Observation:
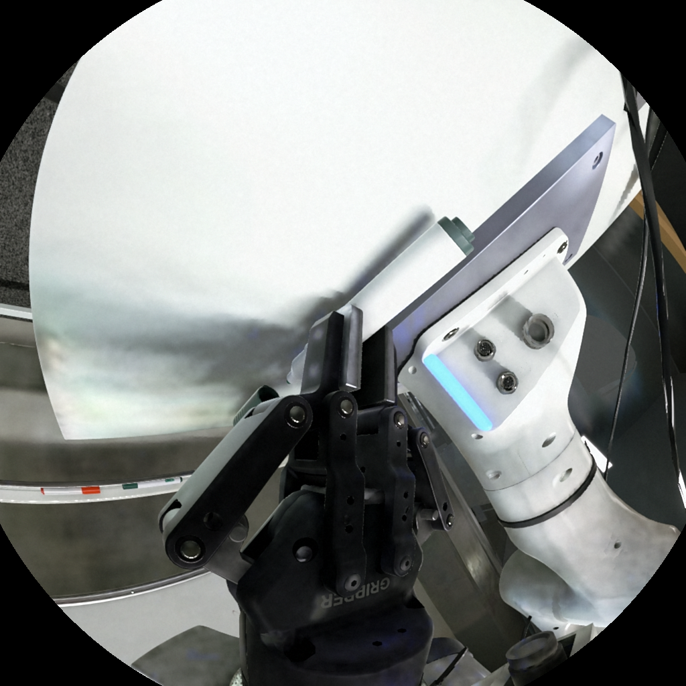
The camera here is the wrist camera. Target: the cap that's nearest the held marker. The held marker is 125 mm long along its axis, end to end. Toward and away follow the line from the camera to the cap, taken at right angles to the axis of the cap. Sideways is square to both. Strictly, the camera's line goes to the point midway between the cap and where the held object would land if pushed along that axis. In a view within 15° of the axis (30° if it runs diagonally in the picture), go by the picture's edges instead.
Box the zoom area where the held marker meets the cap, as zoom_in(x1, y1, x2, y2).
zoom_in(240, 340, 340, 440)
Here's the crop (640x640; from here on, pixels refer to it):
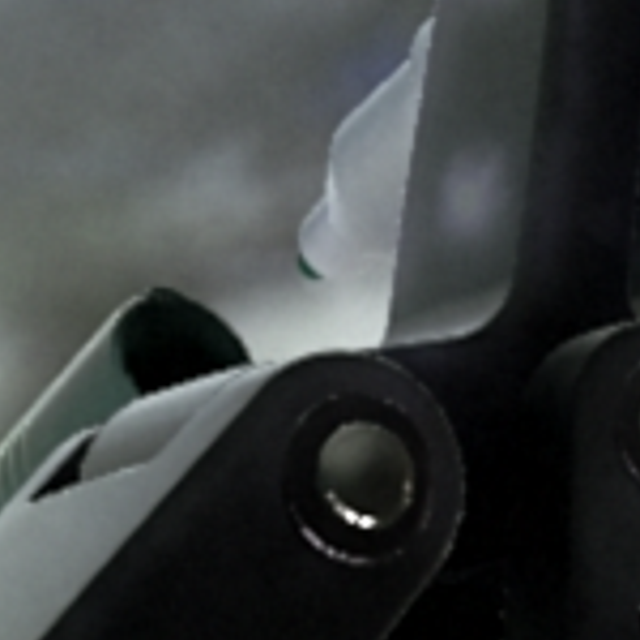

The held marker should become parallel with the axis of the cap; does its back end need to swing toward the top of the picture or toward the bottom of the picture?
Up

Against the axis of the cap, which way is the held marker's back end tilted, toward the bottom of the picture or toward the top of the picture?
Down

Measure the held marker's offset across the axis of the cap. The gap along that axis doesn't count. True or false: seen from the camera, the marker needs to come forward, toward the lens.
True

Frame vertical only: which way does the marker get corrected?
Toward the top

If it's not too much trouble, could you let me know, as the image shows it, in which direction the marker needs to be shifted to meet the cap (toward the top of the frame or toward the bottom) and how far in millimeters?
Toward the top of the frame, 1.8 mm

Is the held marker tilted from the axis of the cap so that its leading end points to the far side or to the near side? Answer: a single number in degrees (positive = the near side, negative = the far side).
-6

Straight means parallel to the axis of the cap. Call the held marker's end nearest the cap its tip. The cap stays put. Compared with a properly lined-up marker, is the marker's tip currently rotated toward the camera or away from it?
The tip is rotated 6° away from the camera.
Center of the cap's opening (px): (189, 364)
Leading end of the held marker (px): (308, 269)
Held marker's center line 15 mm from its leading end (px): (394, 192)
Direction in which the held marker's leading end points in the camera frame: [-0.64, 0.55, 0.53]
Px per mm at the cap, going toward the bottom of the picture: 10.1
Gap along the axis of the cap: 0.0180 m
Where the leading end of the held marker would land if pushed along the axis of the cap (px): (214, 364)
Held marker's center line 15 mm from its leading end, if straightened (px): (397, 178)
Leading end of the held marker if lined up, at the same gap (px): (282, 268)
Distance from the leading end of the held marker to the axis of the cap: 0.0030 m
